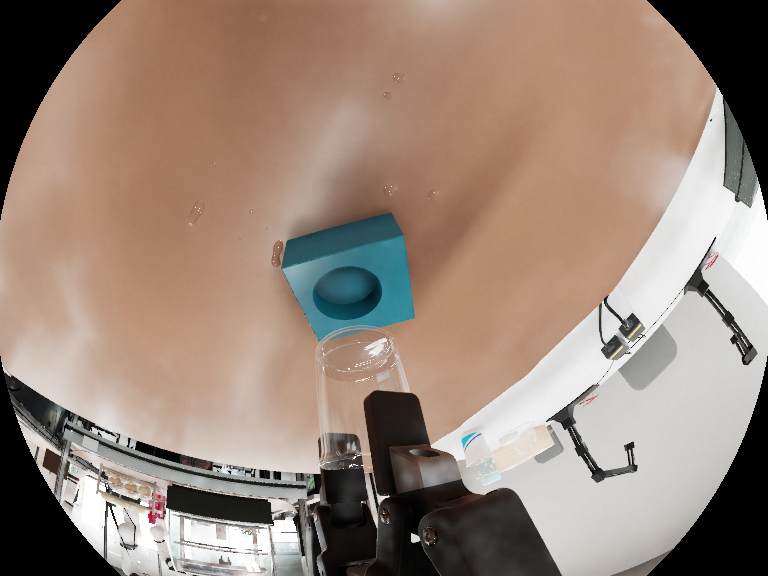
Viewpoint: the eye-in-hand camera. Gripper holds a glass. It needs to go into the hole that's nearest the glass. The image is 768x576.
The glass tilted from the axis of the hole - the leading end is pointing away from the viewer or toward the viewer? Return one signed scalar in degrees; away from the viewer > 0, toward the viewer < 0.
-6.1

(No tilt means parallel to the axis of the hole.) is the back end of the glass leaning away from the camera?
yes

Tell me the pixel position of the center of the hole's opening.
(347, 295)

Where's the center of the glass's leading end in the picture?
(355, 346)

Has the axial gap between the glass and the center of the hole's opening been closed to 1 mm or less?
No

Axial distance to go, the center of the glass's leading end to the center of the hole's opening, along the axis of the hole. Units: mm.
41.3 mm

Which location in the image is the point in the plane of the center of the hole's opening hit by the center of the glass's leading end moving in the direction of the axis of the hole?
(347, 295)

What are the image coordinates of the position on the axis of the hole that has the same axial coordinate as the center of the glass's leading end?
(355, 346)
